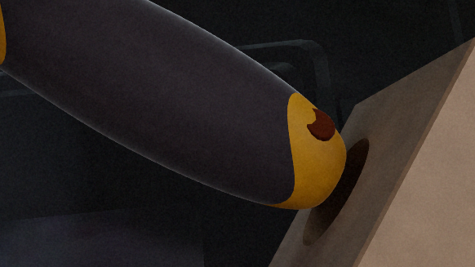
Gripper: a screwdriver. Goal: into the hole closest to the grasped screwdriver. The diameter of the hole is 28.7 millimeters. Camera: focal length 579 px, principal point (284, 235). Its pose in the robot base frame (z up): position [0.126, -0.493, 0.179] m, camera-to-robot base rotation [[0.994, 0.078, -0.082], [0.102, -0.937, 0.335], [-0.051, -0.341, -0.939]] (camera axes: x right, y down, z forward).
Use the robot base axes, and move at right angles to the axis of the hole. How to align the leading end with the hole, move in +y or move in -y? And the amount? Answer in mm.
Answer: -y, 1.2 mm
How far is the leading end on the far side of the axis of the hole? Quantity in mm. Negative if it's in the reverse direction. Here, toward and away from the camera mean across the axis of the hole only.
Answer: -1.3
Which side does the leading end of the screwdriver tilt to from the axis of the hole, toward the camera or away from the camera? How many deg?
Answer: Away, 1°
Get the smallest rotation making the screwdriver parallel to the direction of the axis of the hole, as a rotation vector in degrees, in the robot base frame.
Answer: [-1, 0, -2]
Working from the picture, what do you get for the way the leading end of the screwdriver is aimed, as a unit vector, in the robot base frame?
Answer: [0.89, -0.26, -0.38]
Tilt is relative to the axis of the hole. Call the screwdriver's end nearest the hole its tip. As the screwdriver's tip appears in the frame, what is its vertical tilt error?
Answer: Tip tilted up
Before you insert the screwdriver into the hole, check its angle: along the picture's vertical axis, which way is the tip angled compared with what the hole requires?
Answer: Up
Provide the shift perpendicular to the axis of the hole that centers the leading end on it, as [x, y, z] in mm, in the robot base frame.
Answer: [-1.3, -1.2, -2.0]
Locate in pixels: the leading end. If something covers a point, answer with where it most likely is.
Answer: (334, 180)
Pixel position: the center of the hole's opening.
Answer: (334, 192)
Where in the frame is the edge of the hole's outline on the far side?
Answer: (323, 185)
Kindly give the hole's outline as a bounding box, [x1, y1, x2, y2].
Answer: [302, 138, 369, 246]
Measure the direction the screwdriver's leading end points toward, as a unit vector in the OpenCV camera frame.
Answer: [0.87, 0.44, 0.19]
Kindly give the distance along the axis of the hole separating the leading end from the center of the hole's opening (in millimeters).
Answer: 1.5 mm
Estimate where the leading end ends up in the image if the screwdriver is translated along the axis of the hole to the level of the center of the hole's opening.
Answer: (340, 184)
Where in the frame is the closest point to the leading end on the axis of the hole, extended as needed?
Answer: (328, 188)
